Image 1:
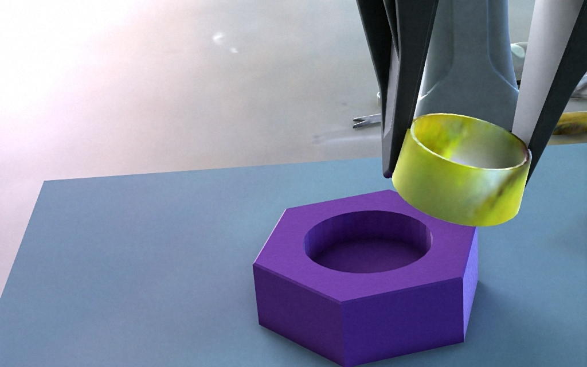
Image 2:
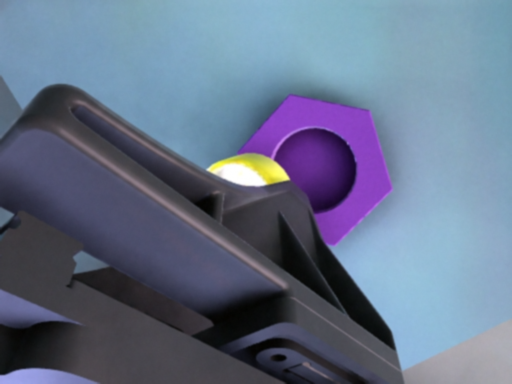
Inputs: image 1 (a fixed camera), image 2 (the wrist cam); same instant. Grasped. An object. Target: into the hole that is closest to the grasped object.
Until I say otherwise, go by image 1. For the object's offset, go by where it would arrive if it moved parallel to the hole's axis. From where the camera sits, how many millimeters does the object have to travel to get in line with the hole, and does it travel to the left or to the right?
27 mm, to the left
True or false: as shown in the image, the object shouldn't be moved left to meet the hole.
False
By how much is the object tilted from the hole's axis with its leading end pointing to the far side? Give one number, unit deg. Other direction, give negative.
2
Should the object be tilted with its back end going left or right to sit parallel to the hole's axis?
Left
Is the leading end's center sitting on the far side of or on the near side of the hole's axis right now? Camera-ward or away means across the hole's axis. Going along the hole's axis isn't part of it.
Near side
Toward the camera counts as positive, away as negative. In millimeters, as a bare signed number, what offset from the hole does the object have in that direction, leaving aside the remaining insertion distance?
1
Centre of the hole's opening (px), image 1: (367, 240)
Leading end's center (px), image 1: (454, 193)
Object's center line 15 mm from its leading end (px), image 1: (467, 149)
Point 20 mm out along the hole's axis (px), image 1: (364, 181)
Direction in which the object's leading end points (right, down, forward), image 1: [-0.17, 0.87, 0.47]
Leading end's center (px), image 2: (253, 197)
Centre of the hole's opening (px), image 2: (312, 170)
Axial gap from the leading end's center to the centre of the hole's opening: 0.015 m
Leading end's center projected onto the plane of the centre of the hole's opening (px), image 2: (260, 194)
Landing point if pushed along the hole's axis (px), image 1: (455, 239)
